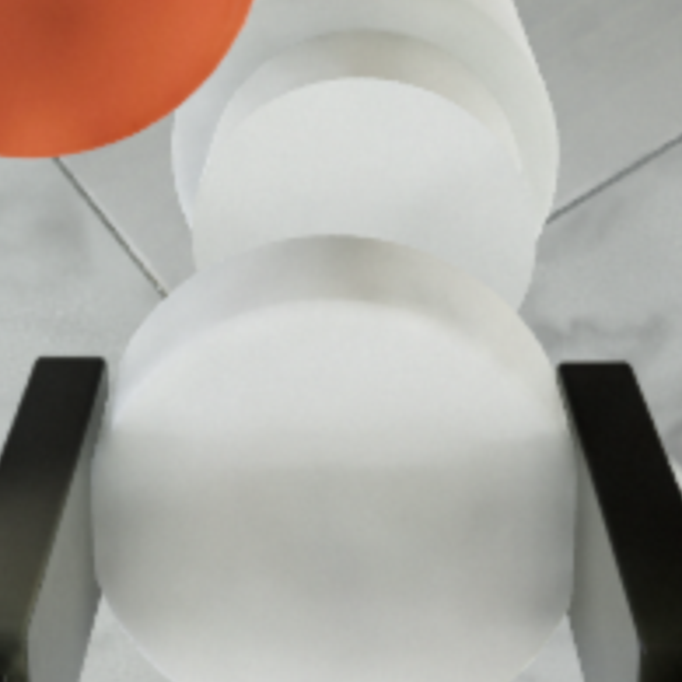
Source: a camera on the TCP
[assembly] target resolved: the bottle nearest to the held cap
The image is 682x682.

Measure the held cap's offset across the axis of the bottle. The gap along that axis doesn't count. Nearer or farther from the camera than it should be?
farther
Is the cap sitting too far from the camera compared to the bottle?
Yes
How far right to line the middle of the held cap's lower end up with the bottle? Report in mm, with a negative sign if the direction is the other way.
2
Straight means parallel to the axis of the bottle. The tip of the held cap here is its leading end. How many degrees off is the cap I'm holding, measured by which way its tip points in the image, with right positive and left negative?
-2°
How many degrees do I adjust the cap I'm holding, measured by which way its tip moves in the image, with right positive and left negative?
2°
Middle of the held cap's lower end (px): x=334, y=442
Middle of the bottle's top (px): x=362, y=240
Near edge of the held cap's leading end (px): x=340, y=230
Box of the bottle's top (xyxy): [190, 79, 536, 393]
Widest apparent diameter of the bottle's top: 347 px
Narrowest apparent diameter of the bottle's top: 312 px
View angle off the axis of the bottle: 27°
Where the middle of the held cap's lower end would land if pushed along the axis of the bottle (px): x=339, y=317
